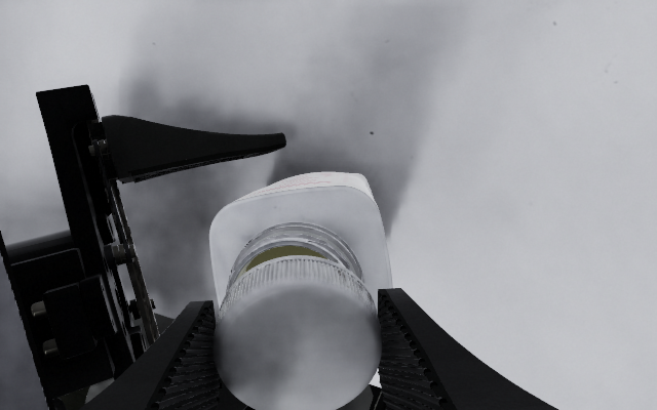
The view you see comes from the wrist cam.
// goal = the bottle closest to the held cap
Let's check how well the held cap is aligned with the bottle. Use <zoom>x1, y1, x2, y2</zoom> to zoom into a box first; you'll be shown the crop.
<zoom>90, 100, 400, 410</zoom>
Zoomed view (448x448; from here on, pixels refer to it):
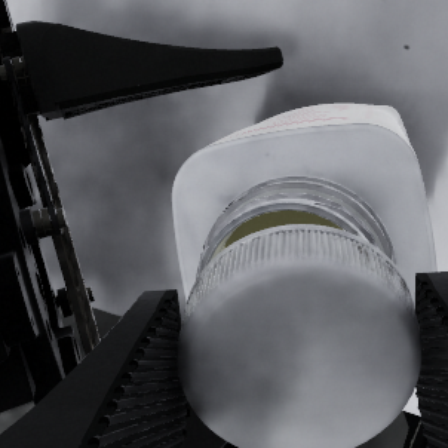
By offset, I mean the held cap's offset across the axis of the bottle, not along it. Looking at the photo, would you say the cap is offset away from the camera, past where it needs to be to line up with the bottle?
Yes
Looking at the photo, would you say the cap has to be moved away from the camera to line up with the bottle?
No
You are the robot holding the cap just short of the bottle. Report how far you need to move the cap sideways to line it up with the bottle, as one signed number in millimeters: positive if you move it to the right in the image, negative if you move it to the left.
-3.7 mm
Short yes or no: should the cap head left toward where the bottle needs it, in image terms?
Yes
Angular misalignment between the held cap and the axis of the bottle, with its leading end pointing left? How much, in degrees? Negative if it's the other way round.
11
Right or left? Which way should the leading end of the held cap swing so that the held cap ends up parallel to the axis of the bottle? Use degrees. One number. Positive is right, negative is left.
11
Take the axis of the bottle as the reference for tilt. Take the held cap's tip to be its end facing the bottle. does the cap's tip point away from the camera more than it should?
no
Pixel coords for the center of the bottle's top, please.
x=289, y=296
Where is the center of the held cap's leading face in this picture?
x=300, y=326
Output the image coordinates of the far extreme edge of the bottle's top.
x=258, y=382
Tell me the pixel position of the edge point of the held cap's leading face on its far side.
x=263, y=413
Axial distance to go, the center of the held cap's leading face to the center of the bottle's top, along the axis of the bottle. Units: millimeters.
8.9 mm
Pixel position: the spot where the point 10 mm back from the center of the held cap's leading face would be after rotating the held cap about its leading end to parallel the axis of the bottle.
x=293, y=349
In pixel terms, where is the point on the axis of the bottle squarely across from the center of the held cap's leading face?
x=282, y=312
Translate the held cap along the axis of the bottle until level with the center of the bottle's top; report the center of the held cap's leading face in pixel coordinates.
x=306, y=309
